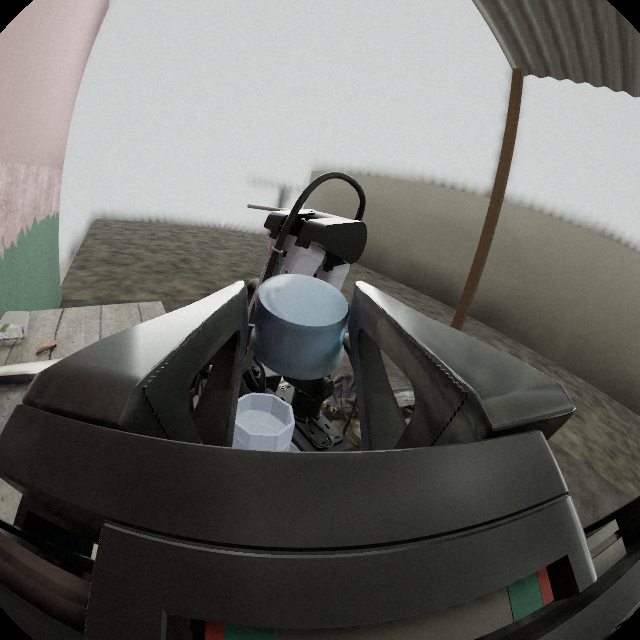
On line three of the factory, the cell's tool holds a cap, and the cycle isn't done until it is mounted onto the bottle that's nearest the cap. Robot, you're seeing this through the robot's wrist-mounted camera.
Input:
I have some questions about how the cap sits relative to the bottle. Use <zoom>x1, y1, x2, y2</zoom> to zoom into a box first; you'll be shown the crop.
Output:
<zoom>130, 240, 370, 480</zoom>
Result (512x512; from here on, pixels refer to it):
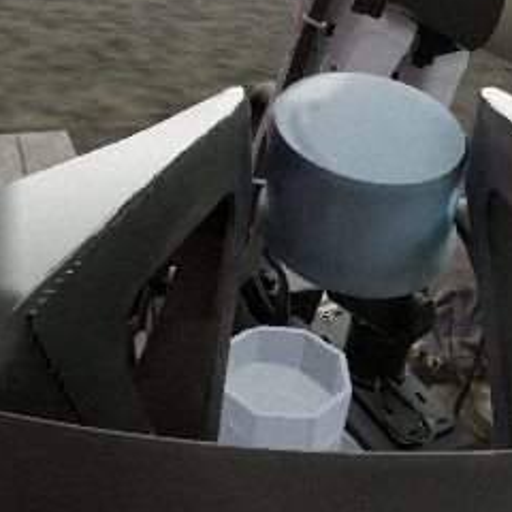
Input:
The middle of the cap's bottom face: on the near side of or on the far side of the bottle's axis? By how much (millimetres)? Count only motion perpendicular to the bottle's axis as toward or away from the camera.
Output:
0 mm
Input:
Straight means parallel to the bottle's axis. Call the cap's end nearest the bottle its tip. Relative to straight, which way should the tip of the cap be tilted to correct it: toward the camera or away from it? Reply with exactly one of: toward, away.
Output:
toward
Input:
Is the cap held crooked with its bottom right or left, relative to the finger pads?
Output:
Left
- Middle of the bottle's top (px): [284, 368]
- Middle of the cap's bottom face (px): [357, 222]
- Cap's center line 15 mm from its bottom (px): [372, 152]
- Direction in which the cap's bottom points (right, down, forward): [-0.20, 0.77, 0.60]
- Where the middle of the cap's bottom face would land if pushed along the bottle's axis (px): [325, 376]
